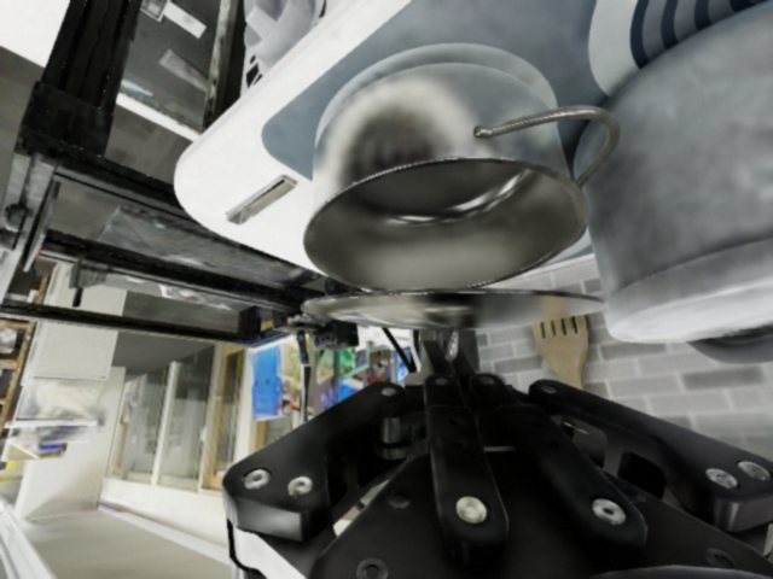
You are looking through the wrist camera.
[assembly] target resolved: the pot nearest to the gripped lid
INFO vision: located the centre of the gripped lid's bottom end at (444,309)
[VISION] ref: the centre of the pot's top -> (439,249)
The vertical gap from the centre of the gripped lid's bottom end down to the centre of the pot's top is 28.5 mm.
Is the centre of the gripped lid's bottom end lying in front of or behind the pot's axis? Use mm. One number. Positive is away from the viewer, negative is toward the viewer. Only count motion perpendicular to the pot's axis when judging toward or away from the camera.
0

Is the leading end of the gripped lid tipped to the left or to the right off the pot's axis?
right

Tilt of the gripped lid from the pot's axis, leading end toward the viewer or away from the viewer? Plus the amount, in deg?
toward, 11.5 degrees

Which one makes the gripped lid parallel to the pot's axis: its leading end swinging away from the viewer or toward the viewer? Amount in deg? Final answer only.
away, 11.5 degrees
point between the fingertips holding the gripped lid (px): (439,360)
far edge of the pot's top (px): (444,294)
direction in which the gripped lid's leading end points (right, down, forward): [0.01, -0.99, 0.15]
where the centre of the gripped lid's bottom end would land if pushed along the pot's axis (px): (438,249)
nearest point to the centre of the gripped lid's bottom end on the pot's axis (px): (446,309)
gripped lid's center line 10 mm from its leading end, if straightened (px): (446,332)
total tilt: 12.5 degrees
